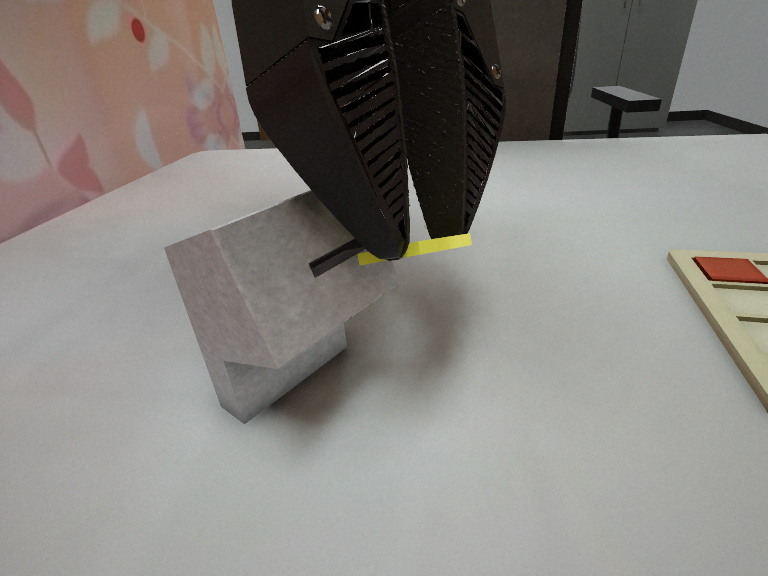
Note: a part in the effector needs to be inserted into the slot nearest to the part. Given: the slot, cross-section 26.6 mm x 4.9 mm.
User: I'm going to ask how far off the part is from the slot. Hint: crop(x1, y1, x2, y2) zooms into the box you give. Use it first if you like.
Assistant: crop(280, 160, 510, 390)
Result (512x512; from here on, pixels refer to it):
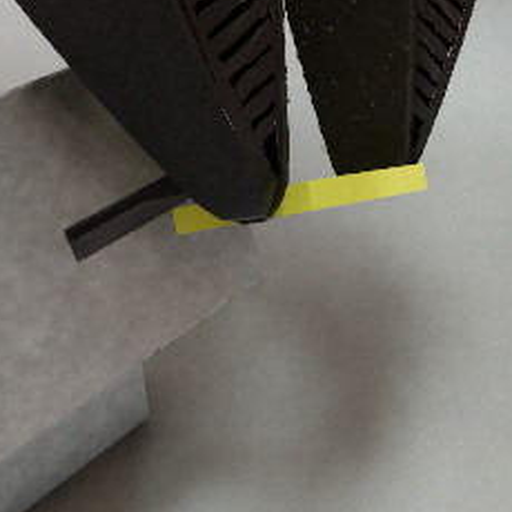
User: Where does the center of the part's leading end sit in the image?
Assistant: (235, 211)
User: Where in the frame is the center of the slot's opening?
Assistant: (138, 208)
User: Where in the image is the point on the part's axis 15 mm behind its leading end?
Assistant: (312, 196)
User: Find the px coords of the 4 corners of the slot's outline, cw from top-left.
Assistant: (63, 230), (193, 160), (204, 190), (77, 263)
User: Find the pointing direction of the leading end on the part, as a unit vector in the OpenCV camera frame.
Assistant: [-0.70, 0.08, 0.71]
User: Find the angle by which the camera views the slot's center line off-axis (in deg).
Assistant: 39
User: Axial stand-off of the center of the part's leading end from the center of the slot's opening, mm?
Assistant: 7.4 mm
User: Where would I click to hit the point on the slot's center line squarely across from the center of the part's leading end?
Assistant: (171, 202)
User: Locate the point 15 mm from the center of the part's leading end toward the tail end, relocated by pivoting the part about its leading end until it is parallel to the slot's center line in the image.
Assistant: (311, 199)
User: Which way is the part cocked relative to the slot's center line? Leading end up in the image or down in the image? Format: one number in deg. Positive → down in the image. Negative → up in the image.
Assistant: 1
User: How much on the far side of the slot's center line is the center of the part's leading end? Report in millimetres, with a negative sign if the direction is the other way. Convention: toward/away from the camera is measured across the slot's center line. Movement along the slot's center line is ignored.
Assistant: 11.9
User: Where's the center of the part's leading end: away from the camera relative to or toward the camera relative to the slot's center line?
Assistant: Away
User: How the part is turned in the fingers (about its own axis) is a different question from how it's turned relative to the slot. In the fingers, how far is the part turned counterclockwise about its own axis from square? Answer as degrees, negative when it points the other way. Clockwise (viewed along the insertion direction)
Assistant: -1
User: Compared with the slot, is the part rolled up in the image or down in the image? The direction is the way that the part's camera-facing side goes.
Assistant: Up
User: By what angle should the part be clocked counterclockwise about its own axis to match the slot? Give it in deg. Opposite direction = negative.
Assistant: 16
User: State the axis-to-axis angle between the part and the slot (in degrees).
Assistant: 2
